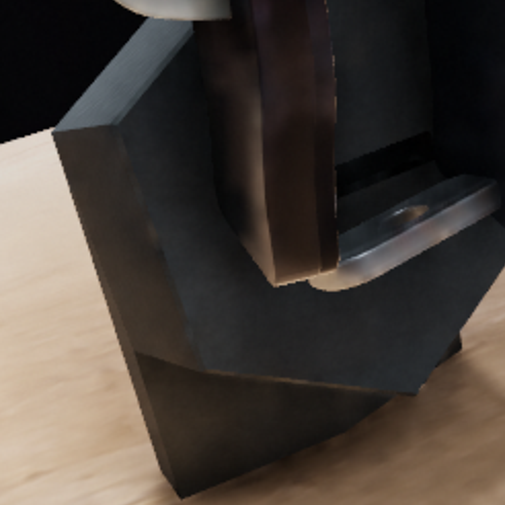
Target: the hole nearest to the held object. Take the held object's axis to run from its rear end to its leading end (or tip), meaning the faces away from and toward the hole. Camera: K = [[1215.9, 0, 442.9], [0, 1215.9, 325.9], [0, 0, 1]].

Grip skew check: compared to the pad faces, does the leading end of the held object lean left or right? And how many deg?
left, 10°

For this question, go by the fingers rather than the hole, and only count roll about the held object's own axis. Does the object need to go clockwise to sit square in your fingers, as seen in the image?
Yes

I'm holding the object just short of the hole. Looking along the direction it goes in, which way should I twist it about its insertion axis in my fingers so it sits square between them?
Clockwise

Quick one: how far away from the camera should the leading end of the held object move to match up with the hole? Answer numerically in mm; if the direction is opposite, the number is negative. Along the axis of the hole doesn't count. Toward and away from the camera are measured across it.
1

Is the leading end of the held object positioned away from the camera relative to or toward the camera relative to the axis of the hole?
toward

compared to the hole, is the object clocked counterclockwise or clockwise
counterclockwise

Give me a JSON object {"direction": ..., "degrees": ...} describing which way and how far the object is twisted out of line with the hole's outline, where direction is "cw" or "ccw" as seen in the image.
{"direction": "ccw", "degrees": 5}

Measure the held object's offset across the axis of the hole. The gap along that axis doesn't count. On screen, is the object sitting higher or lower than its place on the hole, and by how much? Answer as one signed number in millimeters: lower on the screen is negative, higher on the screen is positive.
-5 mm

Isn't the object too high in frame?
No

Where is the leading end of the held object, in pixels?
(382, 226)

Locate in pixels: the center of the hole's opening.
(349, 177)

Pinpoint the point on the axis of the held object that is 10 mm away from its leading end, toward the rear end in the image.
(434, 230)

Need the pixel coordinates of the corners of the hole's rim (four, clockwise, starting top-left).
(252, 197), (429, 129), (438, 158), (263, 228)

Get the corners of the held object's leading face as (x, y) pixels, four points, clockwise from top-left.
(295, 257), (455, 173), (463, 197), (305, 282)

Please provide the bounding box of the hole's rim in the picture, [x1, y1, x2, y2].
[252, 129, 438, 228]

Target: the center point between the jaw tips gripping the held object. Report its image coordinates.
(395, 219)

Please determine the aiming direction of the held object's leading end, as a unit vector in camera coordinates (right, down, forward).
[-0.56, -0.12, 0.82]

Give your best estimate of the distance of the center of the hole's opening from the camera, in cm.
14.0 cm

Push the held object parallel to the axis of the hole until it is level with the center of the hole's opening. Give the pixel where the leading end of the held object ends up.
(339, 224)
